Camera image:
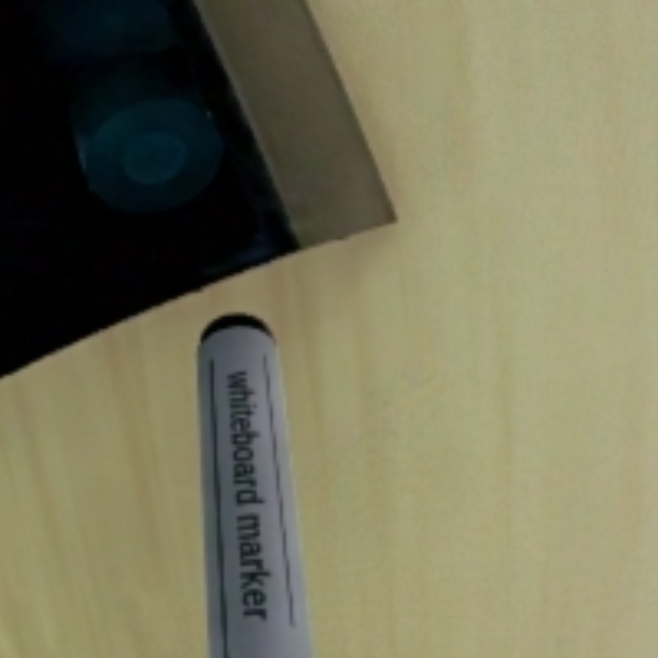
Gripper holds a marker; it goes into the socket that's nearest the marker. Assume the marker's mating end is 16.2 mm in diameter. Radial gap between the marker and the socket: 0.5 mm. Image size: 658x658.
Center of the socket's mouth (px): [154, 158]
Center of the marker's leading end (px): [236, 337]
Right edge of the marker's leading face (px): [271, 329]
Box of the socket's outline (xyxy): [123, 131, 186, 184]
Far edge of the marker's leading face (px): [245, 363]
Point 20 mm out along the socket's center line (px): [169, 194]
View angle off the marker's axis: 39 degrees
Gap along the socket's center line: 87.2 mm
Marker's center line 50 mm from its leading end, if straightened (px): [310, 528]
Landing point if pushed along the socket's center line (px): [153, 138]
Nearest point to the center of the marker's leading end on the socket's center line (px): [236, 360]
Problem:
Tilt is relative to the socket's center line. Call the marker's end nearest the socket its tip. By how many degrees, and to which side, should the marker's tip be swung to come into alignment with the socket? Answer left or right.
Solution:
11 degrees, left
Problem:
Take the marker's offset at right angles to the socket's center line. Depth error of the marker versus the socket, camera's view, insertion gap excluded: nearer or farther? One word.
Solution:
nearer
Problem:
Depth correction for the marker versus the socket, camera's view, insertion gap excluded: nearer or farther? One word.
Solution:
farther
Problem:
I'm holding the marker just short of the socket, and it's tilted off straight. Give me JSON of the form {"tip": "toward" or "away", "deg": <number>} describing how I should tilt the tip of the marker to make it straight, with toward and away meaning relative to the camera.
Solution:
{"tip": "toward", "deg": 7}
